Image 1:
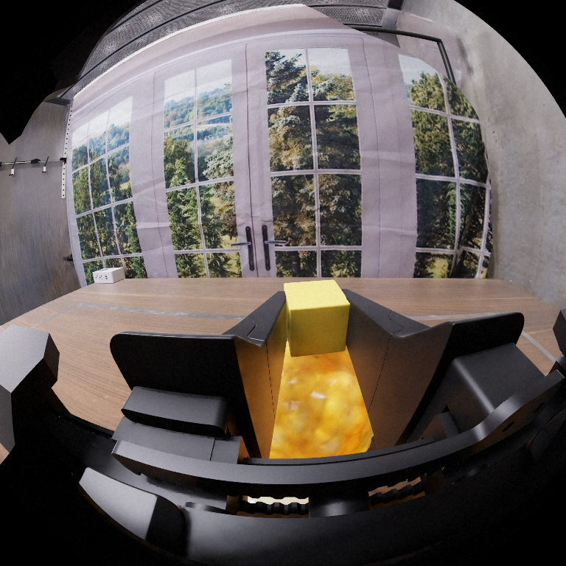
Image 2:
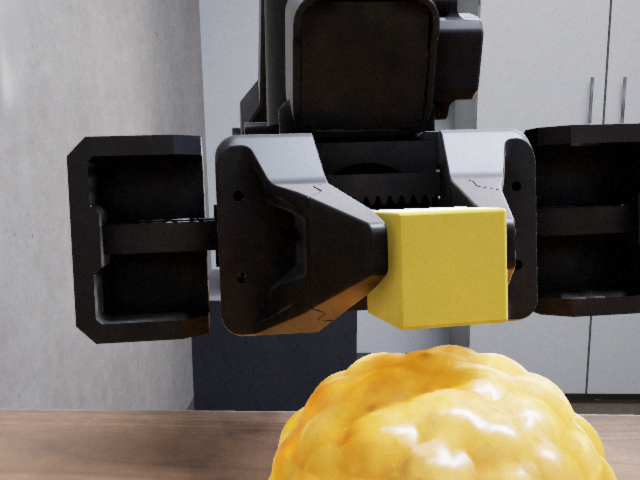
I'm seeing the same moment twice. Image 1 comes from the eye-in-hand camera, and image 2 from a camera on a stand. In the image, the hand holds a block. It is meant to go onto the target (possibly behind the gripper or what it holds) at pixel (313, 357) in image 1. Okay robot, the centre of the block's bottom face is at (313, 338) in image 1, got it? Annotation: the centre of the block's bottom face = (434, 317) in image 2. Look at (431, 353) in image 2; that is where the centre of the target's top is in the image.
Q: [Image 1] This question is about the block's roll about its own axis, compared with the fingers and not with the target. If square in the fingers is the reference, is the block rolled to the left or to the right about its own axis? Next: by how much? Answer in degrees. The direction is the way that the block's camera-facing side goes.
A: right, 5 deg
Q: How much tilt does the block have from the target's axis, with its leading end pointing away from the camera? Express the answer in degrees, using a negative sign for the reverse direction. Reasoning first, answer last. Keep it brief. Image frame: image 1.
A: If it were straight, the block would be seen about 60° from end-on
It's seen about 53° from end-on
Its upper end leans 60 - 53 = 7° nearer to the camera, so its leading end points further from the camera
=> 7
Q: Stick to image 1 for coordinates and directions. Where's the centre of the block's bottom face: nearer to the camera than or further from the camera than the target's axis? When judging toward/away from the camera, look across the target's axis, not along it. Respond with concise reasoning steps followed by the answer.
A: Image 1: leading end at (313, 338), target at (313, 357)
Image 2: leading end at (434, 317), target at (431, 353)
Let g be the gap along the axis, d the offset away from image 1's camera, and s the offset to the right in image 1
s ≈ 0.1 mm
In image 1 it looks 9.4 mm out along the axis: 0.82 g + 0.57 d = 9.4
In image 2 it looks 8.0 mm out along the axis: 0.94 g - 0.32 d - 0.06 s = 8.0
Solving: g = 9.5 mm, d = 2.8 mm
=> further
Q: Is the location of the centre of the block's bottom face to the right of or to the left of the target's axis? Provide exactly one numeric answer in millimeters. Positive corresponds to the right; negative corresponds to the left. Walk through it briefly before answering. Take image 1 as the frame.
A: Leading end at (313, 338), target at (313, 357)
Gap along the axis ≈ 9.4 mm
Pushed straight on, it lands at (313, 354)
Its miss has a component of 0.2 px to the right
Scale that way ≈ 2.03 px/mm
Offset = 0.2 / 2.03 = 0.1 mm
=> 0.1
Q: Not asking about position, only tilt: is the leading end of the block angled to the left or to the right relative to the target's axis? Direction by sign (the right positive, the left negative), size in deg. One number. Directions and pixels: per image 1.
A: -1
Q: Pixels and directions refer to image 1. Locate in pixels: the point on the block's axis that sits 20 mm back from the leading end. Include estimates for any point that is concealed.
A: (314, 301)
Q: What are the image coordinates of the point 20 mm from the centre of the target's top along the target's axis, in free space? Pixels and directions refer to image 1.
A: (313, 321)
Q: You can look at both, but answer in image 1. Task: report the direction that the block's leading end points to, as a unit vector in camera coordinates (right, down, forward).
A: [0.04, 0.91, 0.40]
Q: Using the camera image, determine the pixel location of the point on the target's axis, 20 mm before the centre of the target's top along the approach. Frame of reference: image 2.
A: (433, 269)
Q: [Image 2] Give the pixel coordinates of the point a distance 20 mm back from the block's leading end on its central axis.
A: (432, 229)
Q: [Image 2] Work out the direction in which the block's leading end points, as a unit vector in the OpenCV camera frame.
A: [0.03, 1.00, 0.06]
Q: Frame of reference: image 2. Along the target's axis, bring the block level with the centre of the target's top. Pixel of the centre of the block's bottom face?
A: (433, 357)
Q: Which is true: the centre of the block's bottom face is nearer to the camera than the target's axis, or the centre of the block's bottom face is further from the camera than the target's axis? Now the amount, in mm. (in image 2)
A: nearer, 2.8 mm
